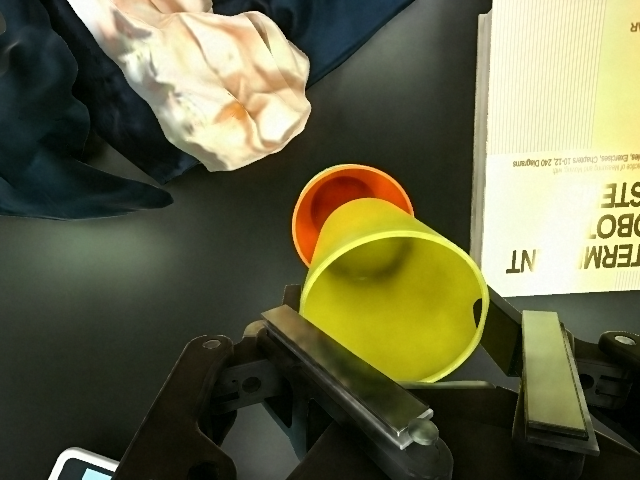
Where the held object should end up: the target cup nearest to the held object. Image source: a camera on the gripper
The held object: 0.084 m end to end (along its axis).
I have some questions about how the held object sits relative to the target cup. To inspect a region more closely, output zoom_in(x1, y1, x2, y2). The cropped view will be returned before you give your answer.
zoom_in(260, 140, 500, 380)
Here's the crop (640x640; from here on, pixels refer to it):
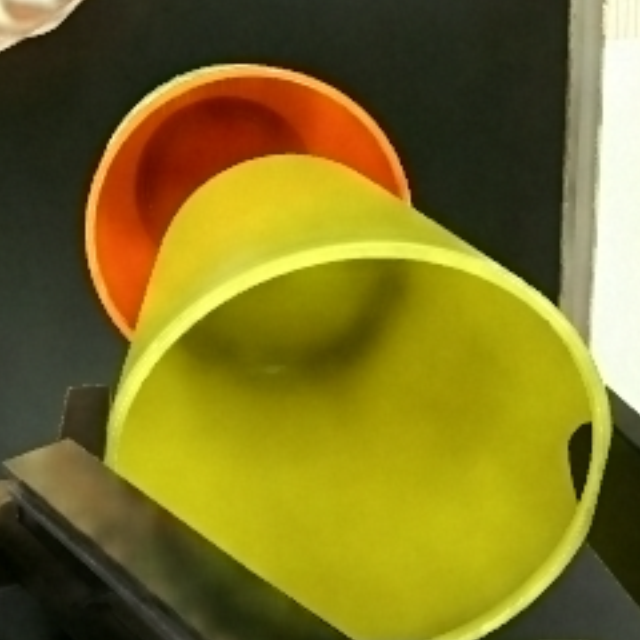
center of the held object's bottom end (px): (279, 267)
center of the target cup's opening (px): (249, 233)
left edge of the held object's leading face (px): (167, 268)
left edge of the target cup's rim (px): (93, 234)
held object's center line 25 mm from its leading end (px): (296, 314)
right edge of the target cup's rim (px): (404, 233)
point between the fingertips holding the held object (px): (324, 417)
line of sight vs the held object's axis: 24 degrees
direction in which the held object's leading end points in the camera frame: [-0.02, -0.39, 0.92]
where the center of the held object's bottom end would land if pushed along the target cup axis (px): (275, 260)
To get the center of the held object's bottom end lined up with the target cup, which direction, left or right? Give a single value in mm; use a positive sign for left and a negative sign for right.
+6.4
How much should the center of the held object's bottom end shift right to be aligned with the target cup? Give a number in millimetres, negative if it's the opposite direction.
-6.4
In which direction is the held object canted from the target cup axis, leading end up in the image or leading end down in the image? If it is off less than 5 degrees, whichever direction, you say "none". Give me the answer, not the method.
up
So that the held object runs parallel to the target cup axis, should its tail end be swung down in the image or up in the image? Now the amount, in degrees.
10 degrees up
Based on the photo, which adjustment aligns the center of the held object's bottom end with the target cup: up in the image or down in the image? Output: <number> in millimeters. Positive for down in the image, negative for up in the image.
-6.5
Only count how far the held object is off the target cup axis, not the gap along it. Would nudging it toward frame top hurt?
No
